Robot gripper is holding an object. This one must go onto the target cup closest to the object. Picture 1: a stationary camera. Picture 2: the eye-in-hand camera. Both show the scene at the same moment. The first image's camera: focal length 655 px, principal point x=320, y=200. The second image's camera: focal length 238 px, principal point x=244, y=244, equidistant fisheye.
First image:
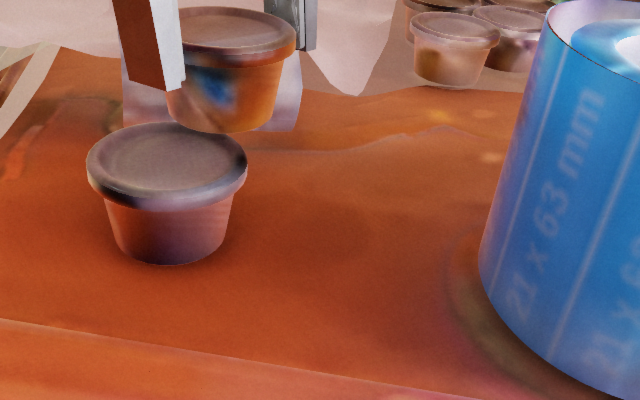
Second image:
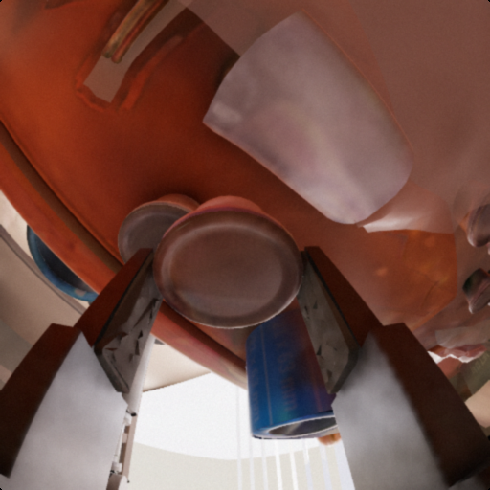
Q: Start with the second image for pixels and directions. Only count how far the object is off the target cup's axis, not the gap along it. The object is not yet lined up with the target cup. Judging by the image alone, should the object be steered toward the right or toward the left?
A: Toward the left
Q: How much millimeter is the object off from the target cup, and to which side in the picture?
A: 21.7 mm to the right
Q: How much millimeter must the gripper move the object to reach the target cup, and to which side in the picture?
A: 21.7 mm to the left
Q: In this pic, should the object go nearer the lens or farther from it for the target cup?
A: Farther
